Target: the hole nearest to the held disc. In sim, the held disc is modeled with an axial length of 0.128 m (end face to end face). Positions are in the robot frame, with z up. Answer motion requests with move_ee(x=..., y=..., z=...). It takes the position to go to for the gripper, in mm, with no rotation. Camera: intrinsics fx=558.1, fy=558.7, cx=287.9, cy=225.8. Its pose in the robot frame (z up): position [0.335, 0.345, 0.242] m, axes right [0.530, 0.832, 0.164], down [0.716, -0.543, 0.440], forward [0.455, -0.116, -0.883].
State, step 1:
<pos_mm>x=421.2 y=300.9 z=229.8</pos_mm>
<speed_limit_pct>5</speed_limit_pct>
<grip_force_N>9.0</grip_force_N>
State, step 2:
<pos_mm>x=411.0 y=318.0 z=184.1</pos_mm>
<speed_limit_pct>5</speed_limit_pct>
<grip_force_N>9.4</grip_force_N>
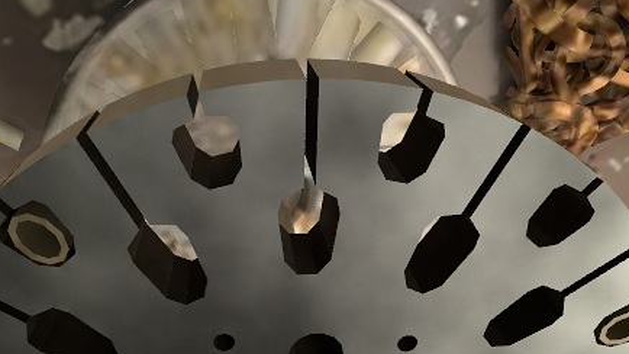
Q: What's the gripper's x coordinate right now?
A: 411.0

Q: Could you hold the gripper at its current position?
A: move_ee(x=411.0, y=318.0, z=184.1)

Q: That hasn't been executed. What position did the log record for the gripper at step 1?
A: x=421.2 y=300.9 z=229.8

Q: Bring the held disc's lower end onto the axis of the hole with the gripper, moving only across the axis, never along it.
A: move_ee(x=406.3, y=321.0, z=184.1)
